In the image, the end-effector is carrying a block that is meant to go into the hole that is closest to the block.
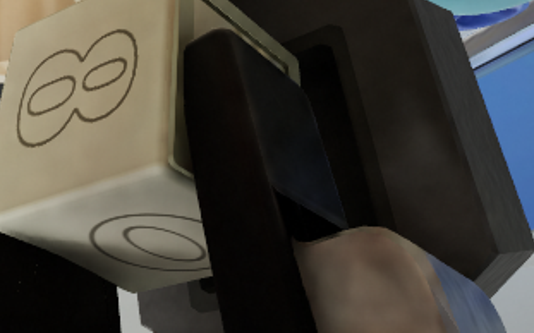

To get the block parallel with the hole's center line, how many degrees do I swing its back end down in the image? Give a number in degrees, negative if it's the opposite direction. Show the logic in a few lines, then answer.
Leading end at [216, 174]
20 mm back along its center line: [128, 117]
If it were straight, that would be at [119, 169]
The difference has a component of 53.4 px up in the image
At about 8.19 px/mm, that's 53.4 / 8.19 = 6.5 mm
Its back end leans asin(6.5 / 20) = 19° that way, so its leading end points down in the image
Final answer: 19

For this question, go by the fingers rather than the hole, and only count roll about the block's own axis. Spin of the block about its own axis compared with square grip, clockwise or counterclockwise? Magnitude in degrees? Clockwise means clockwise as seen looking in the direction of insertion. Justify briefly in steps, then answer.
Across its leading end, its midline runs from [216, 87] to [217, 278]
Square in the fingers, that would run from [203, 93] to [232, 273]
So it's rolled about 10° clockwise
Final answer: 10° clockwise

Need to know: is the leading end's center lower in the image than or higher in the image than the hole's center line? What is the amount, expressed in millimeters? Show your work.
Leading end at [216, 174], hole at [265, 169]
Gap along the axis ≈ 15.3 mm
Pushed straight in, it lands at [275, 177]
Its miss has a component of 7.0 px down in the image
Scale that way ≈ 6.6 px/mm
Offset = 7.0 / 6.6 = 1.1 mm
Final answer: 1.1 mm lower

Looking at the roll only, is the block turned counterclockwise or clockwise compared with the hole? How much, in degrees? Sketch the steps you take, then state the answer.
Across its leading end, its midline runs from [216, 87] to [217, 278]
Matched to the hole, that would run from [217, 87] to [216, 278]
So it's rolled about 1° counterclockwise
Final answer: 1° counterclockwise

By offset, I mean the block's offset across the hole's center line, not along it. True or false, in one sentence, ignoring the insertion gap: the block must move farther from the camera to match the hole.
True, it must move farther from the camera.

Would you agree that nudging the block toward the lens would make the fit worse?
Yes

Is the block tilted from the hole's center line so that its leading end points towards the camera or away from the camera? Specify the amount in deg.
0°
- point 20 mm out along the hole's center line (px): [185, 164]
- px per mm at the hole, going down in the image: 6.5
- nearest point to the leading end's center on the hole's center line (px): [206, 166]
